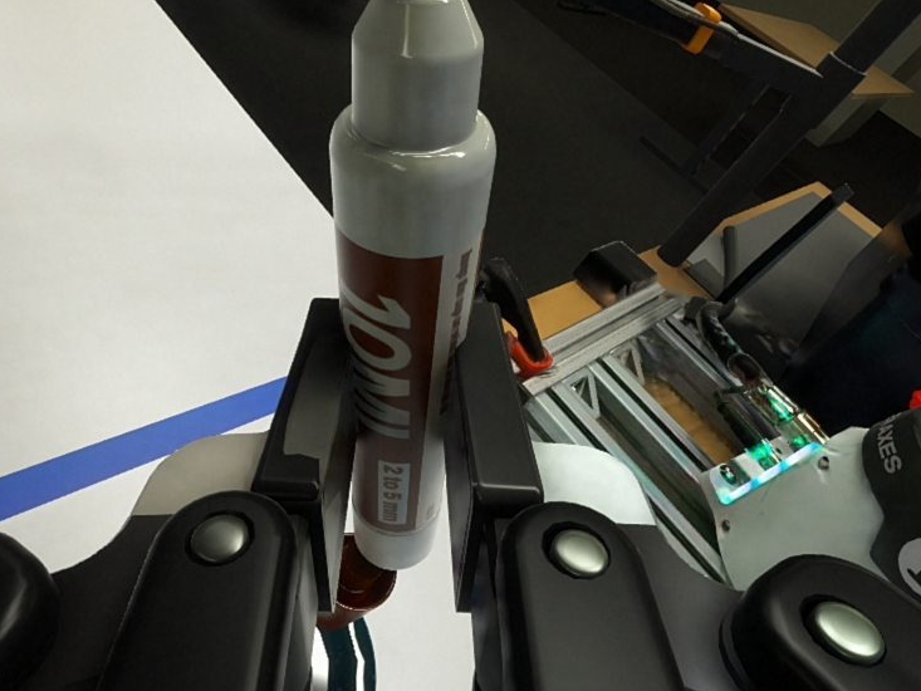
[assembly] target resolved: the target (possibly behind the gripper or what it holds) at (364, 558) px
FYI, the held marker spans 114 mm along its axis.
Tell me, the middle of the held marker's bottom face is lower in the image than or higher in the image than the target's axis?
higher
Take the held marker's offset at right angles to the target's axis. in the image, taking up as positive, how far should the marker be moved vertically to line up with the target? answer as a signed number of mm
-5.0 mm
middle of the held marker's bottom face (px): (395, 529)
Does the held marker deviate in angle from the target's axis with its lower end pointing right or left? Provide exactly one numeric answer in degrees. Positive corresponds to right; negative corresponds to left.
19
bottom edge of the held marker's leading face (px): (394, 571)
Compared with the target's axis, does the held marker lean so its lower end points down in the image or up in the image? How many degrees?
down, 1 degree
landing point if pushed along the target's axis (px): (387, 538)
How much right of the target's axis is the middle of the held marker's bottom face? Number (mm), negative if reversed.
5.0
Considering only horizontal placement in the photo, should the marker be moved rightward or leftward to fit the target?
It should be moved leftward.
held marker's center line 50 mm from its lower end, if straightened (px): (506, 401)
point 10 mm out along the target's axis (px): (380, 539)
